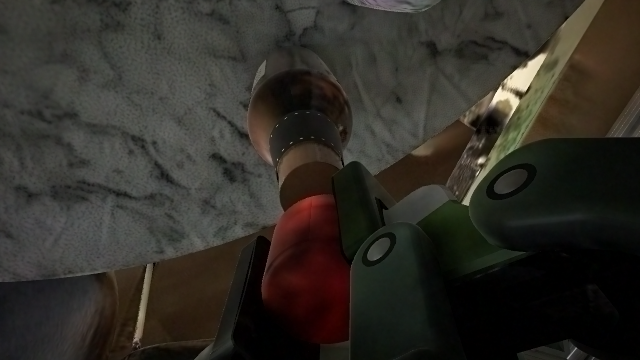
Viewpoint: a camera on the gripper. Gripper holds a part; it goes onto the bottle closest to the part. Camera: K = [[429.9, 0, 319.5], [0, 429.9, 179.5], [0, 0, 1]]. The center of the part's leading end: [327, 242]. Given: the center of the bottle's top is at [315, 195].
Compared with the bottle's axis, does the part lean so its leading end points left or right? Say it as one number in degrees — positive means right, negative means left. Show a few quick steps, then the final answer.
Leading end at [327, 242]
20 mm back along its center line: [329, 298]
If it were straight, that would be at [338, 296]
The difference has a component of 8.6 px left
At about 5.14 px/mm, that's 8.6 / 5.14 = 1.7 mm
Its tail end leans asin(1.7 / 20) = 5° that way, so its leading end points right
Final answer: 5

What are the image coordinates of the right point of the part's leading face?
[380, 233]

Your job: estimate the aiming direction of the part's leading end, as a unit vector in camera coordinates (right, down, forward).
[-0.01, -0.41, 0.91]

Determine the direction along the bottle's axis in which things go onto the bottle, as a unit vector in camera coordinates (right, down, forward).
[-0.10, -0.39, 0.91]

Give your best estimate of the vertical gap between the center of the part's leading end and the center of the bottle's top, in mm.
26.4

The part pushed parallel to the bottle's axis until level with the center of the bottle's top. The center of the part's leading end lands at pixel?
[316, 195]
